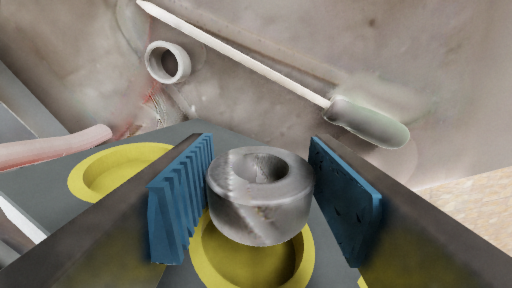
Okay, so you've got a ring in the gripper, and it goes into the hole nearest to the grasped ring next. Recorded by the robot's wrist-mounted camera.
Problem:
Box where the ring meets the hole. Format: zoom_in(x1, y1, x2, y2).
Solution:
zoom_in(160, 118, 330, 288)
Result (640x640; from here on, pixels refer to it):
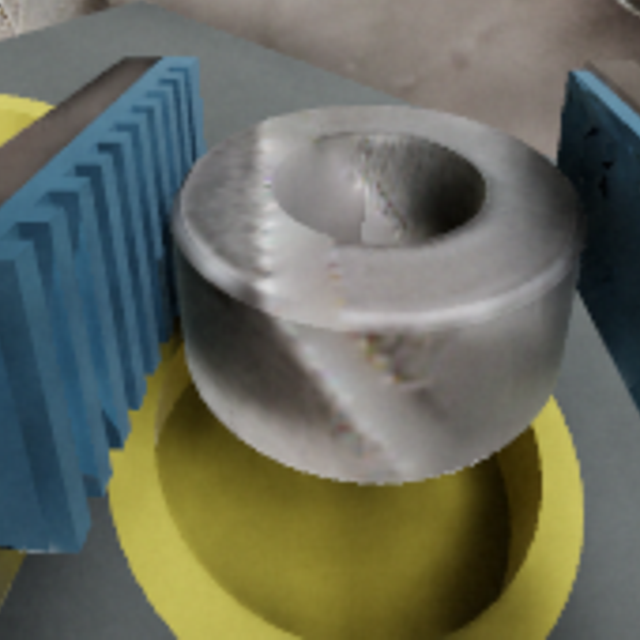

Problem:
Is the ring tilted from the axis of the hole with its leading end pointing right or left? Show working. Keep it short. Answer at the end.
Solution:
Leading end at (373, 312)
10 mm back along its center line: (375, 241)
If it were straight, that would be at (393, 247)
The difference has a component of 18.8 px left
At about 9.01 px/mm, that's 18.8 / 9.01 = 2.1 mm
Its back end leans asin(2.1 / 10) = 12° that way, so its leading end points right
Answer: Right

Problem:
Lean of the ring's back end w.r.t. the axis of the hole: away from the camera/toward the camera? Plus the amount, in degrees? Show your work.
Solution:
Leading end at (373, 312)
10 mm back along its center line: (375, 241)
If it were straight, that would be at (393, 247)
The difference has a component of 1.5 px away from the camera
At about 5.67 px/mm, that's 1.5 / 5.67 = 0.3 mm
Its back end leans asin(0.3 / 10) = 2° that way, so its leading end points toward the camera
Answer: 2 degrees away

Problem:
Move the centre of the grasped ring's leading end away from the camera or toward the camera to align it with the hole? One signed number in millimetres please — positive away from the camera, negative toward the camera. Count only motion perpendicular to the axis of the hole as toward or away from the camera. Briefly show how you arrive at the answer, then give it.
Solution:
Leading end at (373, 312), hole at (355, 409)
Gap along the axis ≈ 8.2 mm
Pushed straight in, it lands at (358, 360)
Its miss has a component of 47.1 px away from the camera
Scale that way ≈ 7.04 px/mm
Offset = 47.1 / 7.04 = 6.7 mm
Answer: -6.7

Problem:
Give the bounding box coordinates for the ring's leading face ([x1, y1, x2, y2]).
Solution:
[185, 212, 561, 489]

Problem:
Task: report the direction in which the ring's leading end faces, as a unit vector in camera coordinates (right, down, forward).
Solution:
[-0.02, 0.93, 0.38]

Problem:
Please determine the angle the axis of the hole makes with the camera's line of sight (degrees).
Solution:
38
